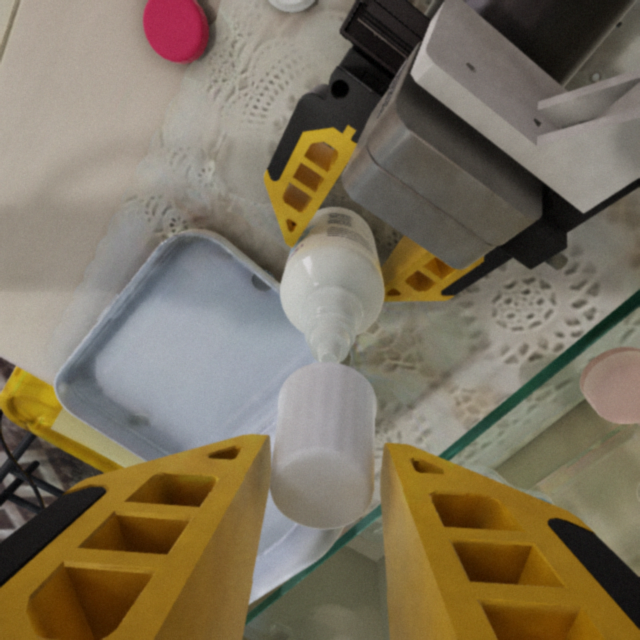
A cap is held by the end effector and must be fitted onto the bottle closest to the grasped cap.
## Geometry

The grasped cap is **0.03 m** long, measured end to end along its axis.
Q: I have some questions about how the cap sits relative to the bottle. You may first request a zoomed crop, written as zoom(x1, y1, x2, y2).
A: zoom(210, 300, 440, 530)
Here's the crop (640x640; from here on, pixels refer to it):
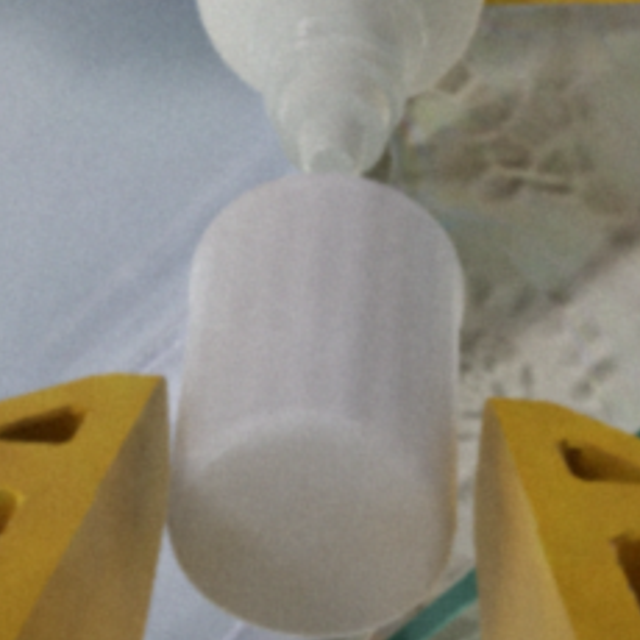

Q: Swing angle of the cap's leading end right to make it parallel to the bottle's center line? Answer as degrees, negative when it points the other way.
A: 0

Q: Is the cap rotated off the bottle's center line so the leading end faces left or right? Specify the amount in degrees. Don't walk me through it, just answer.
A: 0°

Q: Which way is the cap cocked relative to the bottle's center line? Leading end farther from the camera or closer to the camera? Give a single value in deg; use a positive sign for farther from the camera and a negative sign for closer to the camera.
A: 4

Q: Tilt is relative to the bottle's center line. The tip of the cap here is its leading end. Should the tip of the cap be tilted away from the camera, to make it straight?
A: No

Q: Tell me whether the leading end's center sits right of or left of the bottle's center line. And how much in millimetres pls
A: 0 mm

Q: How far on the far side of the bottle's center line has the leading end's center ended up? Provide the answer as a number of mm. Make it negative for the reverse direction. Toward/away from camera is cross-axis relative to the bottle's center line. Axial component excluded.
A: -6
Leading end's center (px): [326, 289]
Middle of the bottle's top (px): [331, 166]
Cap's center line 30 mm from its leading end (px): [308, 536]
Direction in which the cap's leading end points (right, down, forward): [0.06, -0.39, 0.92]
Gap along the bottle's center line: 30 mm
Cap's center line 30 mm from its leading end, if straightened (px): [309, 561]
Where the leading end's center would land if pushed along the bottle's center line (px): [336, 122]
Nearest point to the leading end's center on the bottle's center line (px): [320, 339]
